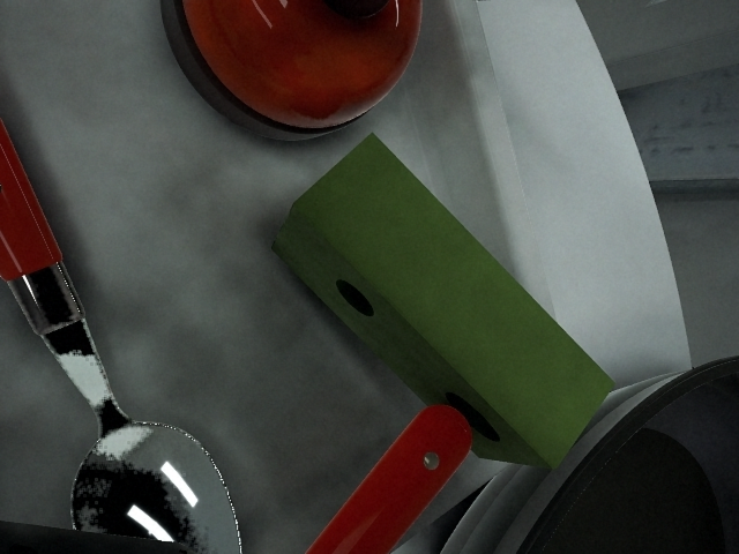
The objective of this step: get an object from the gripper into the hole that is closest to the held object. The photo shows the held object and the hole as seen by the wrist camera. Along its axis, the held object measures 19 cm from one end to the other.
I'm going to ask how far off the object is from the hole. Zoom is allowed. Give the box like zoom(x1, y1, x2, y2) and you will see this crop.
zoom(300, 294, 560, 554)
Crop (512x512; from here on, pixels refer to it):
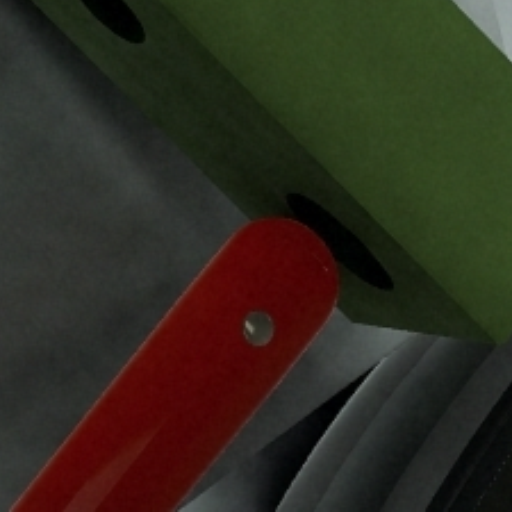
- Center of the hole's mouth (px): (338, 241)
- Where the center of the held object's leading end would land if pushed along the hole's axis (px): (316, 233)
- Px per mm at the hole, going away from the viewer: 2.1
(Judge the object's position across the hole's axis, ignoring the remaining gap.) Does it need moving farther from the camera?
No.
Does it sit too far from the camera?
Yes.
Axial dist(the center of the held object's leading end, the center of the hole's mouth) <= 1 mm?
Yes
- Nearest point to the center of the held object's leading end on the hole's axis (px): (337, 243)
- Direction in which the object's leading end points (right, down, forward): [0.66, -0.66, 0.36]
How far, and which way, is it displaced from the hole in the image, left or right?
3 mm left
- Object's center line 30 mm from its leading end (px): (178, 402)
